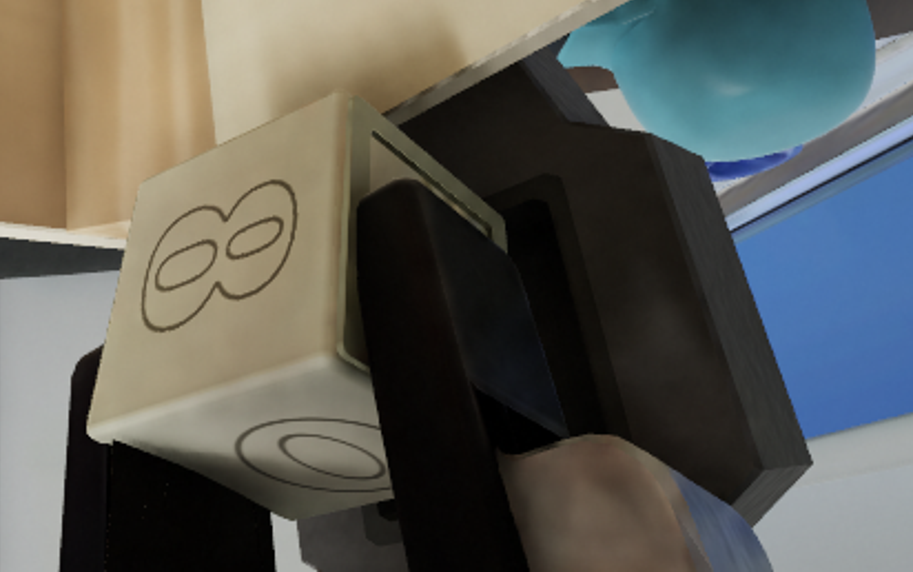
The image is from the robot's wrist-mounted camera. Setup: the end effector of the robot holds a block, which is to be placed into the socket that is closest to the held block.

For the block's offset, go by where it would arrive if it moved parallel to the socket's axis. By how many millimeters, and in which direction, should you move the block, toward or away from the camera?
2.0 mm away from the camera
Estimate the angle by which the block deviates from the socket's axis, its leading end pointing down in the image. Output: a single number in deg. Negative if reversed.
19
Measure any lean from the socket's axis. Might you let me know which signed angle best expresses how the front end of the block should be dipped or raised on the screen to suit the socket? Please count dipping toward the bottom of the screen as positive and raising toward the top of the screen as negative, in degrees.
-19°
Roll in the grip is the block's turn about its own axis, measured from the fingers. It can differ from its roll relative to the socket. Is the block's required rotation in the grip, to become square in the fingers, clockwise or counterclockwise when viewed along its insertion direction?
Counterclockwise
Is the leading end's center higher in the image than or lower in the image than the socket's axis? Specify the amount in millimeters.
1.1 mm lower
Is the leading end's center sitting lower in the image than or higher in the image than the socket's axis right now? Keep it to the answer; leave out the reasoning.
Lower
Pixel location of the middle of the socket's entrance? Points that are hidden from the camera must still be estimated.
(461, 360)
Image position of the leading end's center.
(399, 367)
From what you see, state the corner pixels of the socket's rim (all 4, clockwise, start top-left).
(339, 275), (545, 193), (621, 472), (380, 523)
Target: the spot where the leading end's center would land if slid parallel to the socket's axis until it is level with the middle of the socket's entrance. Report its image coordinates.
(475, 370)
